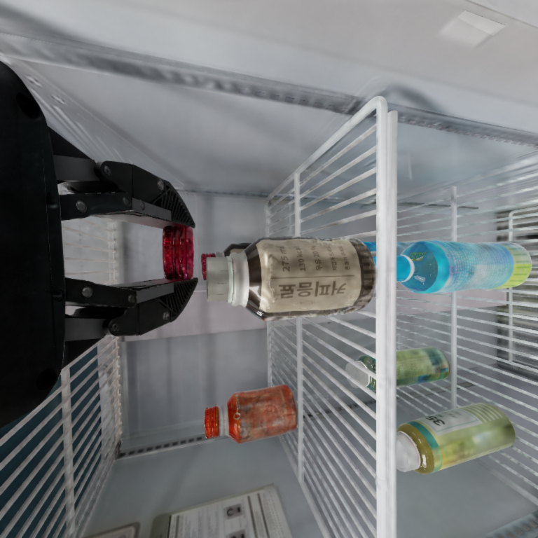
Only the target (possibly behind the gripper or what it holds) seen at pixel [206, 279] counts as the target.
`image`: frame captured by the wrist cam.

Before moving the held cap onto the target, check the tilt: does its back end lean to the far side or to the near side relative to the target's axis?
near side

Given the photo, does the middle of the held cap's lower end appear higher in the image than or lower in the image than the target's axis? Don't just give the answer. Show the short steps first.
Leading end at [192, 253], target at [206, 279]
Gap along the axis ≈ 9.5 mm
Pushed straight on, it lands at [206, 253]
Its miss has a component of 26.7 px toward the top of the picture
Scale that way ≈ 1.35 px/mm
Offset = 26.7 / 1.35 = 19.8 mm
So: higher
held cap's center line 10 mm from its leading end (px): [178, 253]
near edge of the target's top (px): [207, 281]
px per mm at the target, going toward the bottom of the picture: 1.4
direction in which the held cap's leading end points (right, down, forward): [0.94, -0.02, 0.35]
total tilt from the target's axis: 4 deg
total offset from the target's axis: 19.7 mm
